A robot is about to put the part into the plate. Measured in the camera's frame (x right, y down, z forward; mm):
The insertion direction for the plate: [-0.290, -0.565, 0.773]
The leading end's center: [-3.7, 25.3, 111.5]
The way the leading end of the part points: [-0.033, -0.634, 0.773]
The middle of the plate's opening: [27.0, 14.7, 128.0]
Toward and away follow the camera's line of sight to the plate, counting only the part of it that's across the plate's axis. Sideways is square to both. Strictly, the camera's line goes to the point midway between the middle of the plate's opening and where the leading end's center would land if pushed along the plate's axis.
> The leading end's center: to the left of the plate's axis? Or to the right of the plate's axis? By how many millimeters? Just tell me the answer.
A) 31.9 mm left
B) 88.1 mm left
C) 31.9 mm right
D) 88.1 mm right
A

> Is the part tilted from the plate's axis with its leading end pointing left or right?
Right

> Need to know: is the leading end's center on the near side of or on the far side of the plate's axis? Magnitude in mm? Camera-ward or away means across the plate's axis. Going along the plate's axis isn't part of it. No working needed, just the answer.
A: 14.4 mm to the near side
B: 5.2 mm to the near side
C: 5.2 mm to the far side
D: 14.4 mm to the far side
A
